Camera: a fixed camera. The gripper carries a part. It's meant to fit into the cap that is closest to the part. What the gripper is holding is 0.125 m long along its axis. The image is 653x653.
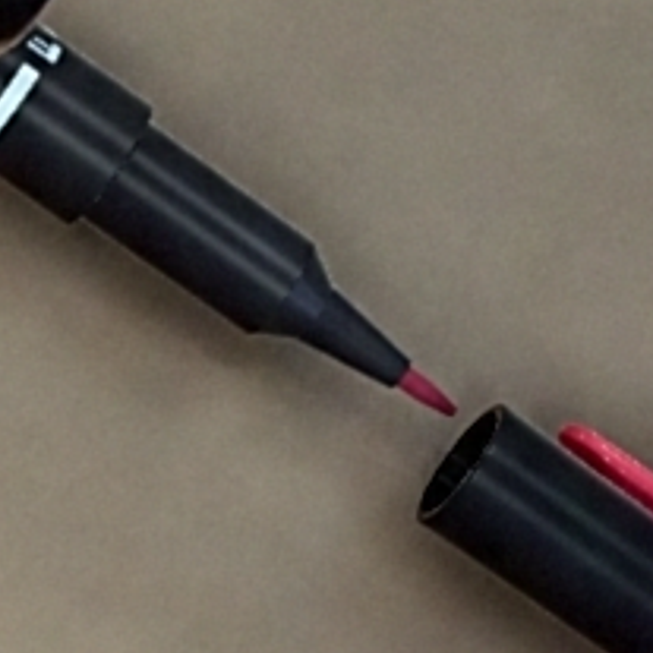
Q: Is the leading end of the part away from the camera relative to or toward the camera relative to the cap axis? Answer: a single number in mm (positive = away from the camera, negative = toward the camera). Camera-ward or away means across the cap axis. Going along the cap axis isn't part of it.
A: +2.3
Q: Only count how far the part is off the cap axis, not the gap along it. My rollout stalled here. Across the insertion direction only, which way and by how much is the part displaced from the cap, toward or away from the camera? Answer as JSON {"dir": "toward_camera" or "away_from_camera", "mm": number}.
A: {"dir": "away_from_camera", "mm": 2.3}
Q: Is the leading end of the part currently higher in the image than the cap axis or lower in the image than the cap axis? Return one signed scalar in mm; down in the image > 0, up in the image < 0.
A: -2.7
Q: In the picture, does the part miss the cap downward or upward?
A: It misses upward in the picture.
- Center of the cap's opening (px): (459, 462)
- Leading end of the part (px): (456, 414)
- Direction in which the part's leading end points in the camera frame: [0.79, 0.57, 0.22]
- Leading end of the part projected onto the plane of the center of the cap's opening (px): (475, 428)
